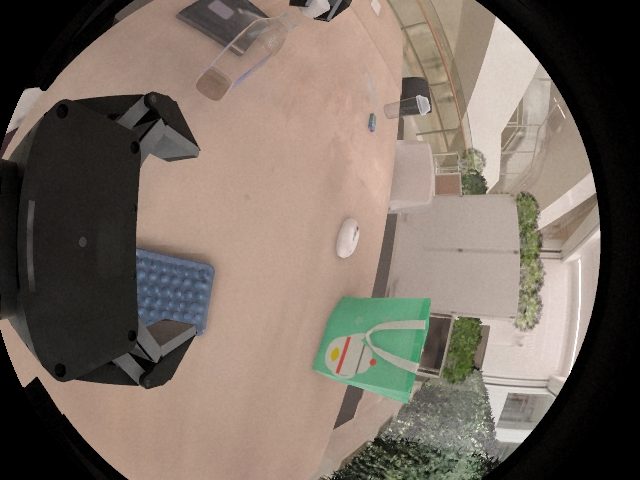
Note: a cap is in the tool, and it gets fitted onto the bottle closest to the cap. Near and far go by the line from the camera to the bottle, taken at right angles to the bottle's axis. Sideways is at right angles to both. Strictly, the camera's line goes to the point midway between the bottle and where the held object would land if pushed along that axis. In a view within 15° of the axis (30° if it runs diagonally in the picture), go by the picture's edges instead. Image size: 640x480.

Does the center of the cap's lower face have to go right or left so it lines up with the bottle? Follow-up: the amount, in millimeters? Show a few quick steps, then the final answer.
Leading end at (305, 9), bottle at (292, 18)
Gap along the axis ≈ 22.8 mm
Pushed straight on, it lands at (290, 18)
Its miss has a component of 1.0 px left
Scale that way ≈ 0.74 px/mm
Offset = 1.0 / 0.74 = 1.4 mm
So: Right, 1.4 mm

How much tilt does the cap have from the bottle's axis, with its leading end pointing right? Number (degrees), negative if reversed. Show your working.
Leading end at (305, 9)
20 mm back along its center line: (318, 1)
If it were straight, that would be at (318, 1)
The difference has a component of 0.0 px left
At about 0.8 px/mm, that's 0.0 / 0.8 = 0.0 mm
Its tail end leans asin(0.0 / 20) = 0° that way
So: 0

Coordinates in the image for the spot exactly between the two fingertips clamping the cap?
(310, 11)

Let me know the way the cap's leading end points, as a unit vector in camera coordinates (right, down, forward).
[-0.78, -0.03, 0.62]

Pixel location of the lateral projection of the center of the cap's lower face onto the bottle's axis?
(306, 9)
